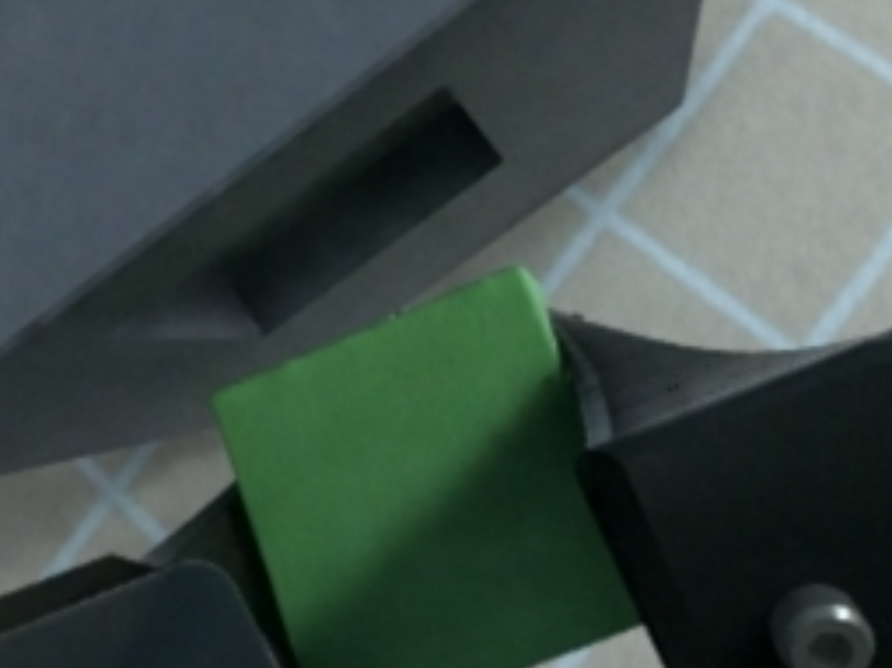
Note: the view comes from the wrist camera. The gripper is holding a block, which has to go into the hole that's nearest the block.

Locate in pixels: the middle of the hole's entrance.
(335, 236)

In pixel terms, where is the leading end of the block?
(392, 329)

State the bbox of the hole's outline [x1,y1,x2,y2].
[98, 83, 505, 340]

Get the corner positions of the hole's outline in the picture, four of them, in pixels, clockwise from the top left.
(98, 340), (445, 83), (505, 161), (262, 338)

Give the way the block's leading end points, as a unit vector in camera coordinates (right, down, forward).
[-0.37, -0.90, 0.22]

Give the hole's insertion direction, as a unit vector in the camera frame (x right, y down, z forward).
[-0.55, -0.79, 0.27]

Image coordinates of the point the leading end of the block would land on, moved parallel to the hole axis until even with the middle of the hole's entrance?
(343, 254)

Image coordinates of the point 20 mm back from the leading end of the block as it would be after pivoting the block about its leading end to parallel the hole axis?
(490, 480)

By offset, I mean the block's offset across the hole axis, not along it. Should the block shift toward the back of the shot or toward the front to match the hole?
Toward the front

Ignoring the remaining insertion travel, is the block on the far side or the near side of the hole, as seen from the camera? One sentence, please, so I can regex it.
It is on the far side.

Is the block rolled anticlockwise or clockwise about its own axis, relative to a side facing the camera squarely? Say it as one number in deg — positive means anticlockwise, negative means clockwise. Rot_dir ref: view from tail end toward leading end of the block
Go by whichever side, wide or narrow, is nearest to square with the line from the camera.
11

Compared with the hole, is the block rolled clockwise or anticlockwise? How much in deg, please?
2° clockwise

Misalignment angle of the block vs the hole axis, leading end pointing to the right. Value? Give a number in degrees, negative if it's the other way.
12

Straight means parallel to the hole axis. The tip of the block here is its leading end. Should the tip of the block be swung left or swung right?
It should be swung left.

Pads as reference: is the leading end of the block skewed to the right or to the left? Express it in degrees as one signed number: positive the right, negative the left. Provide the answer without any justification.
0

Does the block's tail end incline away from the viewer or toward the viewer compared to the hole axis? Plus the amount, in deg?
4° away

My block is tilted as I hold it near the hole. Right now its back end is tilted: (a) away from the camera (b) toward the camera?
a
